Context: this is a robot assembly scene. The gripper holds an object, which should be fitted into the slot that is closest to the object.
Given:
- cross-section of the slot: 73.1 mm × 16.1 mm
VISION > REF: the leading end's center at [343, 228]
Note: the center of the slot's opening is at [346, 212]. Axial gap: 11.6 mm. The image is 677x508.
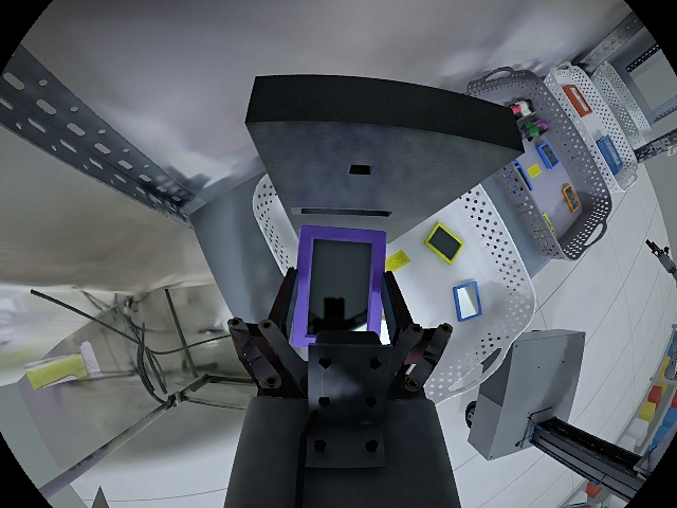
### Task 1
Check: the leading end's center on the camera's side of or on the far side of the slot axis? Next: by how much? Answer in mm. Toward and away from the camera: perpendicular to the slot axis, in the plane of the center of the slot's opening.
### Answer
Unclear from this view: probably between 5.0 mm to the far side and 18.0 mm to the far side. A closer look or another angle would help.
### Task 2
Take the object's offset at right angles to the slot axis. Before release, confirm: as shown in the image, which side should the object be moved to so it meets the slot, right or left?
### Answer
Right
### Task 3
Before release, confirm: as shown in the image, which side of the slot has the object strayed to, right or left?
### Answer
Left
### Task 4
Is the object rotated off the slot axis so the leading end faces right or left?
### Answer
Right
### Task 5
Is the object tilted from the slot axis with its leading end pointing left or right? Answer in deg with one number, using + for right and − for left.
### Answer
3
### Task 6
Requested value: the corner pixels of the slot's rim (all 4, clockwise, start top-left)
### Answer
[300, 208], [393, 211], [388, 216], [301, 213]
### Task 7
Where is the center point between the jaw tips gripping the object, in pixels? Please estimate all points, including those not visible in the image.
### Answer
[340, 275]
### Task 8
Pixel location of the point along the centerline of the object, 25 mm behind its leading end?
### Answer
[341, 258]
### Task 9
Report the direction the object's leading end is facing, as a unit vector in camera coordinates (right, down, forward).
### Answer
[0.07, -0.99, 0.11]
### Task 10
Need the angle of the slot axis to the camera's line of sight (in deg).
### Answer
74
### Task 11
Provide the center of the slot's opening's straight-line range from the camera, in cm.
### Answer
21.2 cm
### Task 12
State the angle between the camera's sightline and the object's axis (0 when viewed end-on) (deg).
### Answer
78
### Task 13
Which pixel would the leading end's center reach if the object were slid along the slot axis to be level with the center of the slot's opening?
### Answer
[343, 215]
